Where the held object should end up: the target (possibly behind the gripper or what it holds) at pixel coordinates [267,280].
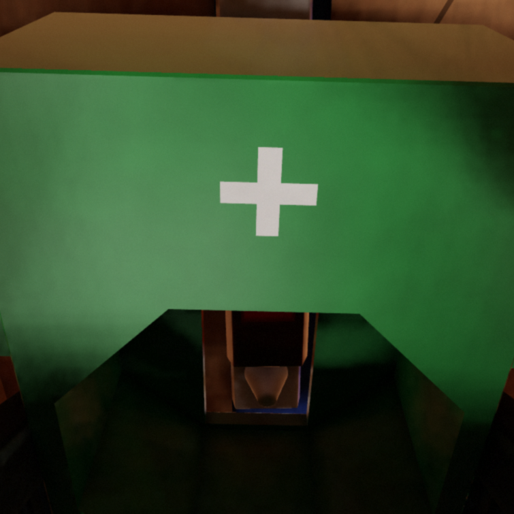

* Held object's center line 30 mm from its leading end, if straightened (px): (262, 444)
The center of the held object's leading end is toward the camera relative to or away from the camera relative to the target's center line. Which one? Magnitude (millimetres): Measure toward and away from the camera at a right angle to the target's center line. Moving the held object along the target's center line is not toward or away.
Away, 4 mm
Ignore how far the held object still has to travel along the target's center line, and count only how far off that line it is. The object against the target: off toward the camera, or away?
away
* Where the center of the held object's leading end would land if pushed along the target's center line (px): (259, 297)
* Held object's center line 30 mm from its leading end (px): (258, 452)
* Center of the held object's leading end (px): (259, 315)
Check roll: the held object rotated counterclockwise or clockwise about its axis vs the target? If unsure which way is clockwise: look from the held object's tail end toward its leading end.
Clockwise
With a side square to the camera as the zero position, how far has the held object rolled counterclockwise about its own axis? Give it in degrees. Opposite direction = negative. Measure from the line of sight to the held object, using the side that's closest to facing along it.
-1
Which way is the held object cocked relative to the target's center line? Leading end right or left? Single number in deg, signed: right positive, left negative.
1
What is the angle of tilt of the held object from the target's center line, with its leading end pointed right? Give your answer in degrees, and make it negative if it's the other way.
1
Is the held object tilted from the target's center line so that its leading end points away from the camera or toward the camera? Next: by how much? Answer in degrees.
Toward, 3 degrees
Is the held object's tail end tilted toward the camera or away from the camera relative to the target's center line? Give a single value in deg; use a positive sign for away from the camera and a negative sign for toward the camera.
3
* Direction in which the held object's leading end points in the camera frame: [0.00, -0.51, 0.86]
